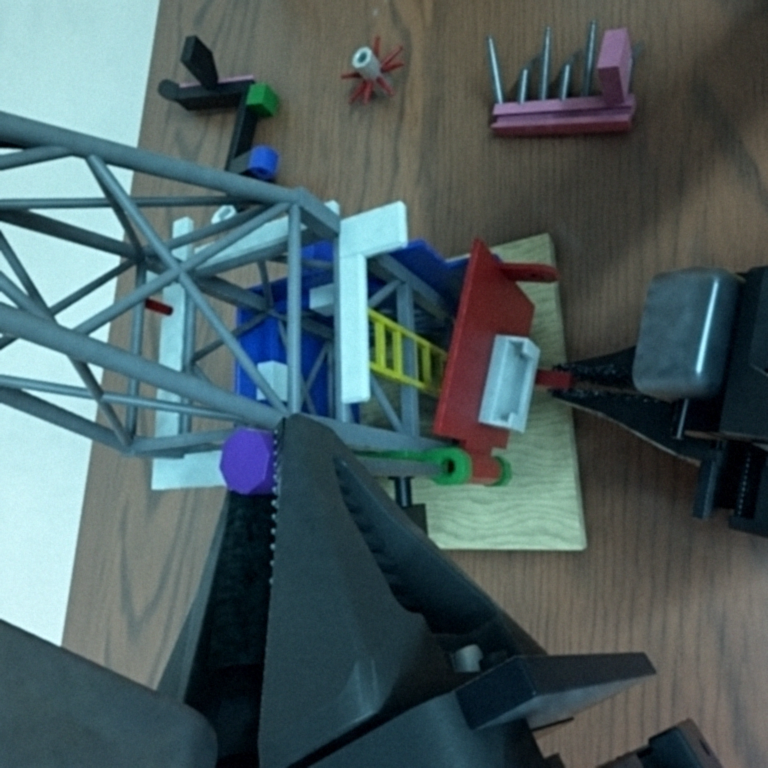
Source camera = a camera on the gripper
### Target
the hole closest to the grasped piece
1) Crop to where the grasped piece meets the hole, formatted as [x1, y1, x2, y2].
[390, 430, 490, 530]
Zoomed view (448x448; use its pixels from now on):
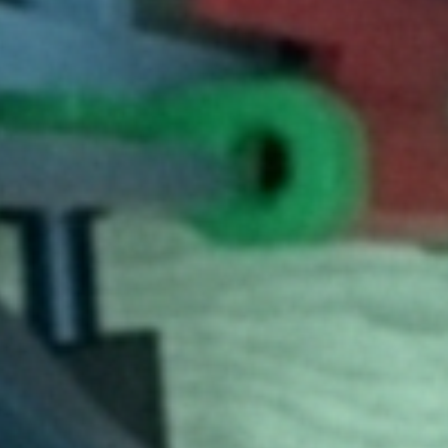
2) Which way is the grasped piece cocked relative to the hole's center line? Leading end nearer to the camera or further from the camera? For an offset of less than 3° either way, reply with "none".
none
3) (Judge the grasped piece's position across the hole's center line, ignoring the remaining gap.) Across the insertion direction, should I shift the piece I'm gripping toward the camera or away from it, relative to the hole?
I should shift it toward the camera.
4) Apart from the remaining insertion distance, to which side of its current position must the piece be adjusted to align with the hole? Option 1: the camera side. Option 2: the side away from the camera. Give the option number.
1
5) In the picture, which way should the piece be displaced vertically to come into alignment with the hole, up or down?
Up
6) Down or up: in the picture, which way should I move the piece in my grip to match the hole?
up
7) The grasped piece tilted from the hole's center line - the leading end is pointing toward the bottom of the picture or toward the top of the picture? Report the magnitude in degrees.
up, 1°
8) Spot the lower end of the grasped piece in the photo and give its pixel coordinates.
[223, 178]
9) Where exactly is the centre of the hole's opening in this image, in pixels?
[250, 163]
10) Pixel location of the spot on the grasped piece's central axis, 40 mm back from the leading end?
[36, 169]
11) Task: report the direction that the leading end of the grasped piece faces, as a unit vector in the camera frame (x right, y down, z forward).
[0.48, 0.15, 0.87]
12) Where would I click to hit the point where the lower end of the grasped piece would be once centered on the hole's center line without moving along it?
[243, 162]
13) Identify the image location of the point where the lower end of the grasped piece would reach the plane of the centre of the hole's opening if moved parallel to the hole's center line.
[231, 179]
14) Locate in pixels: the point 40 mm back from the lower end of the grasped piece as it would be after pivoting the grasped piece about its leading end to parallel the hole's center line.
[31, 160]
